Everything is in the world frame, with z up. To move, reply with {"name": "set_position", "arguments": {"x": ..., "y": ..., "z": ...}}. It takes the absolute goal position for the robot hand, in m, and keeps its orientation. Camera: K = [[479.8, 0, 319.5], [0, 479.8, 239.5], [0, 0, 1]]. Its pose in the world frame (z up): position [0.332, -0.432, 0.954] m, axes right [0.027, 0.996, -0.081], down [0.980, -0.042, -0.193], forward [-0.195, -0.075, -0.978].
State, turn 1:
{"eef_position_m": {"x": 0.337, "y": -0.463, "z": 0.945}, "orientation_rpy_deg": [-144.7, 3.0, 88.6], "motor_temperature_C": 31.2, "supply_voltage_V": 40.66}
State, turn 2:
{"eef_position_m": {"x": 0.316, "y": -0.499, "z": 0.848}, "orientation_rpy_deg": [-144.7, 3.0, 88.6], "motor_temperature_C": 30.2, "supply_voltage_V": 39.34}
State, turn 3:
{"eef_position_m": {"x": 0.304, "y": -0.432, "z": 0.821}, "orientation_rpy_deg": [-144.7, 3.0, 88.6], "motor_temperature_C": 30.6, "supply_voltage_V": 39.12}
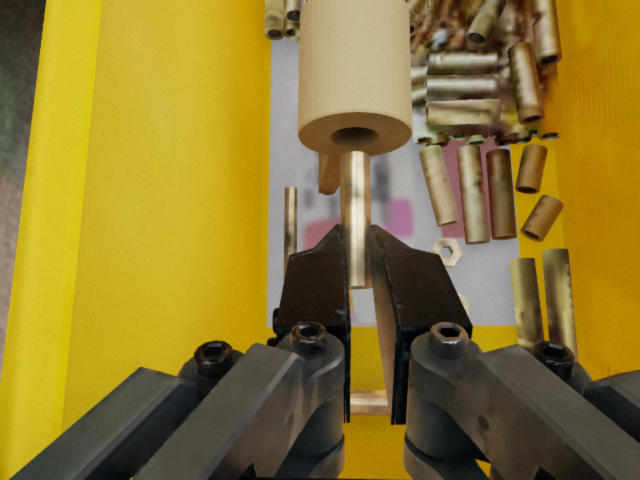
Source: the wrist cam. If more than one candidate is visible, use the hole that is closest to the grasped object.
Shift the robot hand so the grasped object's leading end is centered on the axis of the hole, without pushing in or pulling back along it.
{"name": "set_position", "arguments": {"x": 0.304, "y": -0.432, "z": 0.828}}
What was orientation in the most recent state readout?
[-144.7, 3.0, 88.6]
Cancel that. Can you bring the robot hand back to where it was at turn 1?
{"name": "set_position", "arguments": {"x": 0.337, "y": -0.463, "z": 0.945}}
